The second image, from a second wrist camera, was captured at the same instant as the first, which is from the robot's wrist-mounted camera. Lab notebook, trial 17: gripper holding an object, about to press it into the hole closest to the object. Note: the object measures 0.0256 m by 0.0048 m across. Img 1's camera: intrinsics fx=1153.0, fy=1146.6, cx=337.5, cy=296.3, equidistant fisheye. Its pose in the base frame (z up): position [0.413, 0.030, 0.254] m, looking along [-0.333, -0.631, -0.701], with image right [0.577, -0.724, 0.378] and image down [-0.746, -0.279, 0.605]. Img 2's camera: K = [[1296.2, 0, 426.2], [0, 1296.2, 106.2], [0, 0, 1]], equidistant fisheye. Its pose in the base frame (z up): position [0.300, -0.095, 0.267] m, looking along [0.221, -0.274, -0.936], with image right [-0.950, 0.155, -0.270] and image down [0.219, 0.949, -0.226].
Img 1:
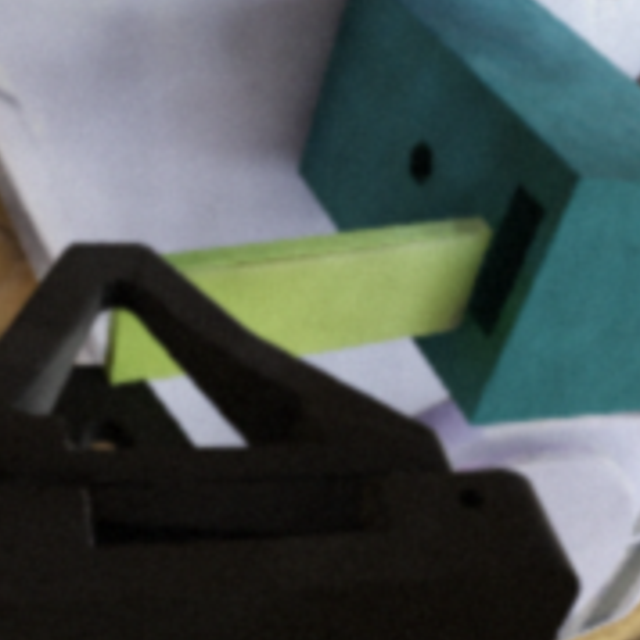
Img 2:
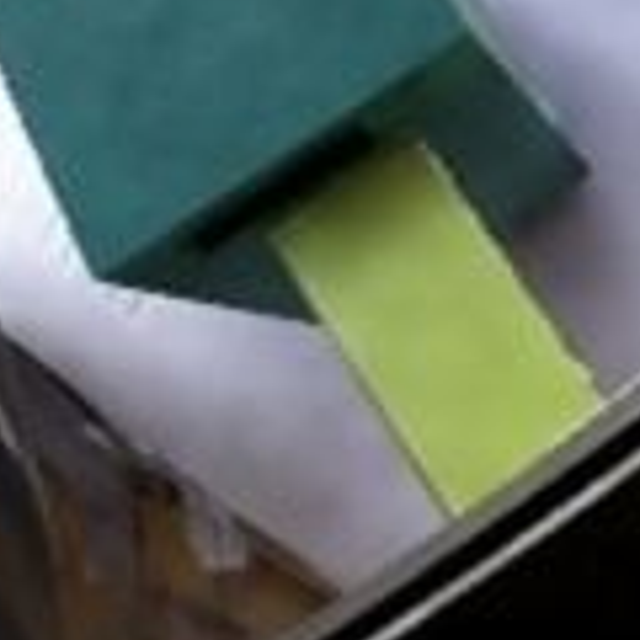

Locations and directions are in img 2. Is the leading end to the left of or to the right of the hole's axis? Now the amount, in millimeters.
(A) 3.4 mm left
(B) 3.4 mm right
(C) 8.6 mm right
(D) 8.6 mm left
C
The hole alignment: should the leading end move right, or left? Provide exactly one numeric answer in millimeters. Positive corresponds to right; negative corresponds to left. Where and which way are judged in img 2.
-8.6
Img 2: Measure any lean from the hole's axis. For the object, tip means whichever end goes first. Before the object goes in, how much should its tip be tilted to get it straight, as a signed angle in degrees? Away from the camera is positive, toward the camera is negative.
-6°
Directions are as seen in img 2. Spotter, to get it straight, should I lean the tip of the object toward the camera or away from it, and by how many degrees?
Toward the camera, 6°
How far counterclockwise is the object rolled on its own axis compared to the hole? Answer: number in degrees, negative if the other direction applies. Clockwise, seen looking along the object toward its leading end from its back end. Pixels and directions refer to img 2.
-1
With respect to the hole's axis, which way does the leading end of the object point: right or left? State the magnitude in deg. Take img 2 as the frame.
Left, 3°
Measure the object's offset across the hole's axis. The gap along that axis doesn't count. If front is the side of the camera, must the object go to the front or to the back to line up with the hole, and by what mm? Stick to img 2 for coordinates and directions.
To the front, 4.2 mm.
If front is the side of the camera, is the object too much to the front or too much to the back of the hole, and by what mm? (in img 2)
Too much to the back, 4.2 mm.
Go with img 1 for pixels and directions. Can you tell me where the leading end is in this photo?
[468, 274]
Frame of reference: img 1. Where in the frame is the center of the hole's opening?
[504, 262]
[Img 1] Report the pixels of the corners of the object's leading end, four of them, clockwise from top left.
[479, 216], [492, 229], [457, 328], [446, 315]
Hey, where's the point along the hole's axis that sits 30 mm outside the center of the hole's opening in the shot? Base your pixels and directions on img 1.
[372, 261]
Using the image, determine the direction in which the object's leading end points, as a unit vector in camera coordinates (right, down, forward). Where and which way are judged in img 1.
[0.87, -0.13, 0.48]
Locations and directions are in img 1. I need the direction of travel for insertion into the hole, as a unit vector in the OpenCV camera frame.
[0.88, -0.01, 0.47]
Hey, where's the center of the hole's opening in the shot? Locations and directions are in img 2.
[277, 193]
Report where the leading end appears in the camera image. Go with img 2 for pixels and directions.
[342, 185]
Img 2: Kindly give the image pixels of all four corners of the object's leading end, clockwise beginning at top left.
[265, 235], [409, 126], [419, 135], [279, 242]
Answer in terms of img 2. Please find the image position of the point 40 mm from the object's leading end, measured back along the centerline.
[497, 418]
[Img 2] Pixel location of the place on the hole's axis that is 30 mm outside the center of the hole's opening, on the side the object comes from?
[380, 381]
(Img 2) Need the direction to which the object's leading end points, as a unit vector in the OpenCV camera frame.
[-0.53, -0.74, 0.43]
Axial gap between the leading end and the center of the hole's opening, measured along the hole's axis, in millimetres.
2.2 mm
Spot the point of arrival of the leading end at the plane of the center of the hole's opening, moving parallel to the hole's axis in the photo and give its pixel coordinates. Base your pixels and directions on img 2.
[335, 172]
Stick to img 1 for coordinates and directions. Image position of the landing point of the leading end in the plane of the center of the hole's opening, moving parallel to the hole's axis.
[477, 274]
